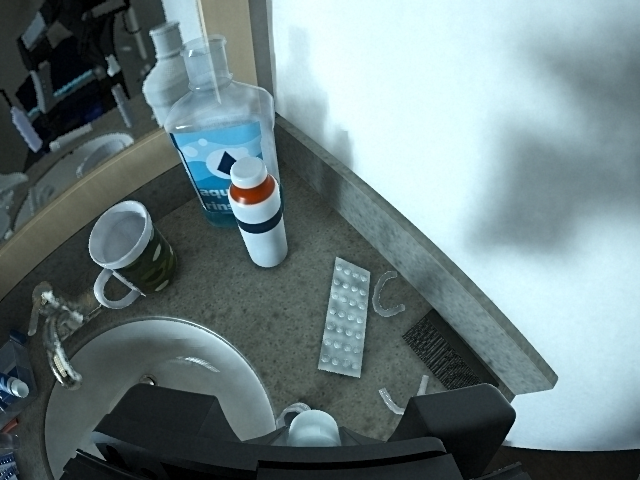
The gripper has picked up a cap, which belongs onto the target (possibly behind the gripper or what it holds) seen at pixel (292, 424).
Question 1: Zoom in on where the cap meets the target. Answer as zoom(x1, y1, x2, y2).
zoom(240, 350, 370, 480)
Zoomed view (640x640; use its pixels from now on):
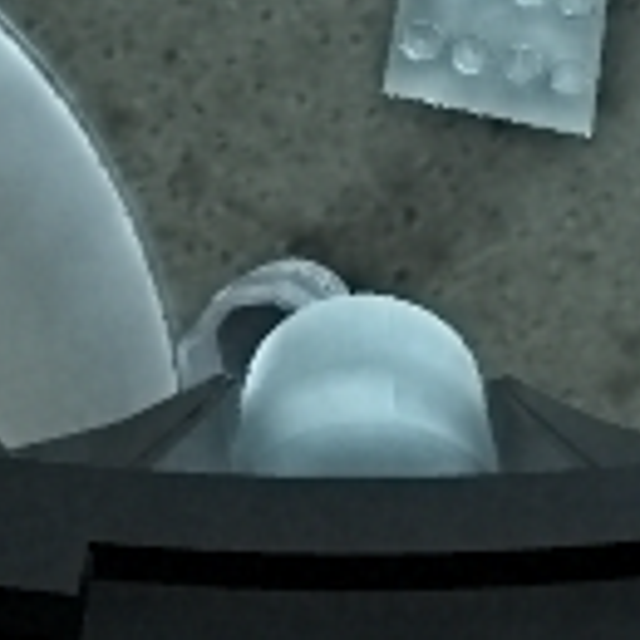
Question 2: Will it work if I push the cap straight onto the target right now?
No. Swing the cap's tail end 14.5 deg up in the image, pivoting on its leading end. Shift the cap 15.9 mm left. Then slide it straight on.
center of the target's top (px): [256, 367]
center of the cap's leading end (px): [363, 391]
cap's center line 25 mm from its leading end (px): [364, 467]
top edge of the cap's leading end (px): [363, 290]
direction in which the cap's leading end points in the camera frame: [-0.02, 0.29, 0.96]
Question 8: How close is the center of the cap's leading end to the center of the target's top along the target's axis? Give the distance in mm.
Hard to tell from nearly end-on: about 11 to 34 mm. A side view would help.
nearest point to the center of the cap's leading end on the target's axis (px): [239, 390]
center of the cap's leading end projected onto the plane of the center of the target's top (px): [363, 367]
